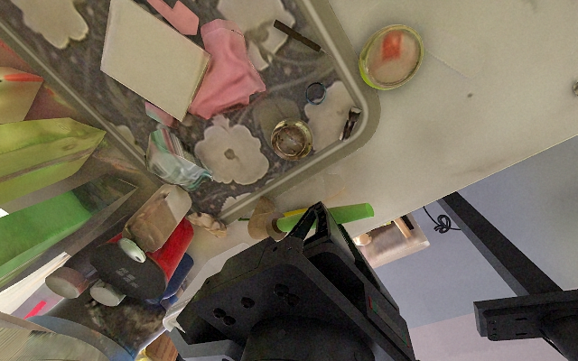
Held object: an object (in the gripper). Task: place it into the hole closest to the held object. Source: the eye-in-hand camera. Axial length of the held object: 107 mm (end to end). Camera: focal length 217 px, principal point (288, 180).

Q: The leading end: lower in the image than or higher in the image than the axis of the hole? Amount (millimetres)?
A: 0.0 mm
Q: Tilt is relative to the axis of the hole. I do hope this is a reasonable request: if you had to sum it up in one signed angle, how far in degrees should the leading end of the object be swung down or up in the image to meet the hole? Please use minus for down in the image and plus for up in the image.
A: +3°
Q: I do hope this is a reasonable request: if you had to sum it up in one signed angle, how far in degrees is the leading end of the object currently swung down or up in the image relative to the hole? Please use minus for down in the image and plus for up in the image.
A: -3°
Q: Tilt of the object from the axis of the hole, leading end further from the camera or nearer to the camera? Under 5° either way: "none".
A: none
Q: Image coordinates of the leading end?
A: (280, 225)
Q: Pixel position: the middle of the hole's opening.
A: (277, 225)
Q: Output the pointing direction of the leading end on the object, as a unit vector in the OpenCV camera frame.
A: [-0.59, 0.26, 0.76]
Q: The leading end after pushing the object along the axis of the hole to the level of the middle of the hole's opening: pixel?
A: (277, 225)
